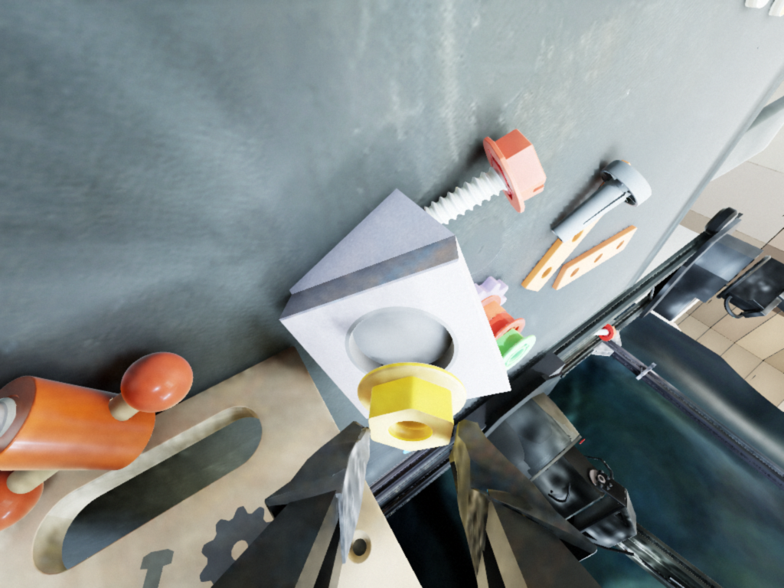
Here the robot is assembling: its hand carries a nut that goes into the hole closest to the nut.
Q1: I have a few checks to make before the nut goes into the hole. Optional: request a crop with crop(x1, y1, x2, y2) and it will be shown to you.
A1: crop(330, 220, 560, 450)
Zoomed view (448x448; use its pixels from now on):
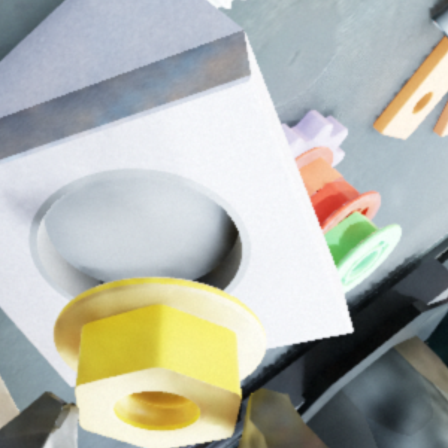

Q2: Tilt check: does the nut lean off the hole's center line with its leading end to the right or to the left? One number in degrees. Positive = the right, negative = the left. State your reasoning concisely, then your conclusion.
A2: Leading end at (158, 336)
10 mm back along its center line: (157, 395)
If it were straight, that would be at (156, 393)
The difference has a component of 0.7 px to the right
At about 6.6 px/mm, that's 0.7 / 6.6 = 0.1 mm
Its rear end leans asin(0.1 / 10) = 1° that way, so its leading end points to the left
Answer: -1

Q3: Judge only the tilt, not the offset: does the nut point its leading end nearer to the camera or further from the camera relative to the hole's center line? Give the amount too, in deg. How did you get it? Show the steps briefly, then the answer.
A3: If it were straight, the nut would be seen about 55° from end-on
It's seen about 59° from end-on
Its rear end leans 59 - 55 = 4° further from the camera, so its leading end points nearer to the camera
Answer: nearer, 4°

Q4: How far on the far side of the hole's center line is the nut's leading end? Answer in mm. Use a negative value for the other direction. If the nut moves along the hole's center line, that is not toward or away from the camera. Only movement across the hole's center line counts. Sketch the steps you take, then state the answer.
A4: Leading end at (158, 336), hole at (138, 253)
Gap along the axis ≈ 22.1 mm
Pushed straight in, it lands at (162, 239)
Its miss has a component of 15.5 px nearer to the camera
Scale that way ≈ 3.54 px/mm
Offset = 15.5 / 3.54 = 4.4 mm
Answer: -4.4

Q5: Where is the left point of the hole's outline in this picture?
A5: (37, 246)

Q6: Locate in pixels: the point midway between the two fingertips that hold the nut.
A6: (156, 410)

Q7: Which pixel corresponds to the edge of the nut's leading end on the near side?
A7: (163, 273)

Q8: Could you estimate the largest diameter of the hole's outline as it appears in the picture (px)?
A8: 206 px

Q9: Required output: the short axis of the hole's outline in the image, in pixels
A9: 140 px

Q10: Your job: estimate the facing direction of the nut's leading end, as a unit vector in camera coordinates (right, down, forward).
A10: [0.07, -0.67, 0.74]
